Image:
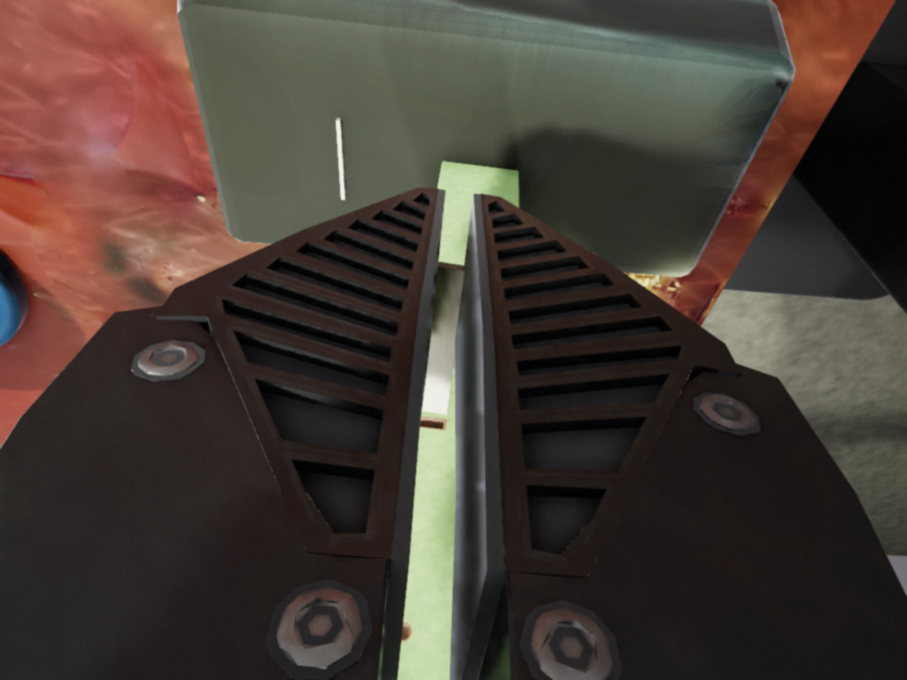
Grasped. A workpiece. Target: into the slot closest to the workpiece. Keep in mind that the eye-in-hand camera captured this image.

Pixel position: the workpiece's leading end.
(434, 410)
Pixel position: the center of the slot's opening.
(429, 422)
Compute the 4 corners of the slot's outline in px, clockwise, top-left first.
(415, 416), (444, 419), (443, 429), (414, 425)
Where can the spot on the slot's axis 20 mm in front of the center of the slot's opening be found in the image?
(435, 365)
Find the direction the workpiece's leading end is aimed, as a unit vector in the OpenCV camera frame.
[-0.10, 0.75, 0.65]
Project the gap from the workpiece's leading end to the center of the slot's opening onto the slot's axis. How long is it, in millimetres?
12.2 mm
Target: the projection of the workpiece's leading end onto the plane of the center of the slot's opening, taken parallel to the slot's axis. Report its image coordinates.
(430, 443)
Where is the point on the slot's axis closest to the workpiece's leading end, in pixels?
(433, 389)
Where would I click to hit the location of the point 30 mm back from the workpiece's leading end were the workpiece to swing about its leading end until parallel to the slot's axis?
(447, 302)
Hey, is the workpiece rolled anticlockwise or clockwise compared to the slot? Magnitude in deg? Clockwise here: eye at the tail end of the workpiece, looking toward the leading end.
Clockwise, 3°
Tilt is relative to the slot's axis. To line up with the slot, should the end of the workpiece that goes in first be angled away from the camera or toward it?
away
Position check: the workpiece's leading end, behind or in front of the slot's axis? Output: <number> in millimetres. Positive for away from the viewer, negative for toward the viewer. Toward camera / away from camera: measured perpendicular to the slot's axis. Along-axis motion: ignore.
-5.5
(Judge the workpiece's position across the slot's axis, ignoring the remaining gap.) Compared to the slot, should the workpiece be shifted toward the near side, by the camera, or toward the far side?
Toward the far side, 5.5 mm.
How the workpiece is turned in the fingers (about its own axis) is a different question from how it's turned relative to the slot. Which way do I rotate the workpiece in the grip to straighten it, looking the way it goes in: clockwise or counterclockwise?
counterclockwise
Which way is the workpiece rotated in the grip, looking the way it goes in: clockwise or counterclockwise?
clockwise
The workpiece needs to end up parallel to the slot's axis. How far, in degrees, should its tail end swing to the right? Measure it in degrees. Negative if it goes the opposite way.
0
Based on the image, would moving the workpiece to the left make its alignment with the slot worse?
No
